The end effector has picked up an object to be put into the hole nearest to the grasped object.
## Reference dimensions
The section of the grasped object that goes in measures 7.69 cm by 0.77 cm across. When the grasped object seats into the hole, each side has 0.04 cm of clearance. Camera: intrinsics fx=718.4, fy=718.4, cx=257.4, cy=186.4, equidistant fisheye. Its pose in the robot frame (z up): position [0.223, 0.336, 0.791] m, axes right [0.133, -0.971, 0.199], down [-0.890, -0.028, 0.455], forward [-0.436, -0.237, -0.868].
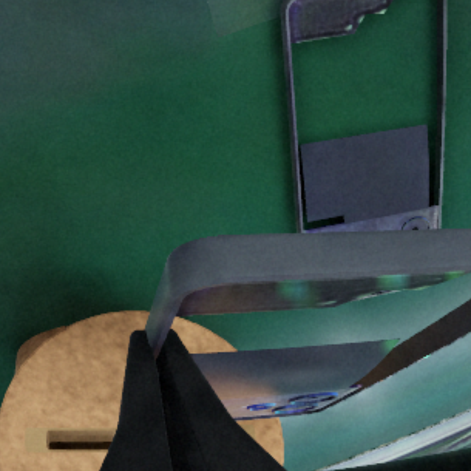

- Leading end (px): x=222, y=413
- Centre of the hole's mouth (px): x=141, y=439
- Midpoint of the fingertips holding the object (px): x=151, y=345
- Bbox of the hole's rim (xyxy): [46, 426, 236, 449]
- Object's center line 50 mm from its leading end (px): x=251, y=386
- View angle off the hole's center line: 16 deg
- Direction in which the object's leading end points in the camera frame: [-0.22, 0.46, 0.86]
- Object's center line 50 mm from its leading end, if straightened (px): x=248, y=363
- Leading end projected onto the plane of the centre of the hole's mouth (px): x=209, y=437
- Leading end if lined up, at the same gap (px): x=147, y=415

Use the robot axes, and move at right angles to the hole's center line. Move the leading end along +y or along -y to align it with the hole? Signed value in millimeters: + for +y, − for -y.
+28

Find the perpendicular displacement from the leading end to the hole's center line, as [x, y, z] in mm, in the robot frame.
[0.0, 28.0, 0.1]

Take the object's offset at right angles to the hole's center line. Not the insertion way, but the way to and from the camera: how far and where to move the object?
12 mm closer to the camera

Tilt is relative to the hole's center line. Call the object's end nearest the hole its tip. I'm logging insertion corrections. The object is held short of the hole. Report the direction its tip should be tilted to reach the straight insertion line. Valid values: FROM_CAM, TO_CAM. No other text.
TO_CAM

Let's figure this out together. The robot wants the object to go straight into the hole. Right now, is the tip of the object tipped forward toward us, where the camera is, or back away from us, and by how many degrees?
Back away from us, 8 degrees.

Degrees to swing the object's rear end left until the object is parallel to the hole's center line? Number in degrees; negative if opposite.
+4

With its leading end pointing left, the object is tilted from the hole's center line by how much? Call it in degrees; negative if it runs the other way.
+4

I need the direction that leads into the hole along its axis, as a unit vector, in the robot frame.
[-0.89, 0.00, -0.45]

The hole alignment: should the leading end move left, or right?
Left

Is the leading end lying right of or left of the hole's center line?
Right

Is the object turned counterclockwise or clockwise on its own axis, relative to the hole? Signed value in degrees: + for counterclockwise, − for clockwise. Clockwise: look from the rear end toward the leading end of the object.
+2

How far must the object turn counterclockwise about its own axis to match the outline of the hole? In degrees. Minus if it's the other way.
-2
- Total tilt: 9 deg
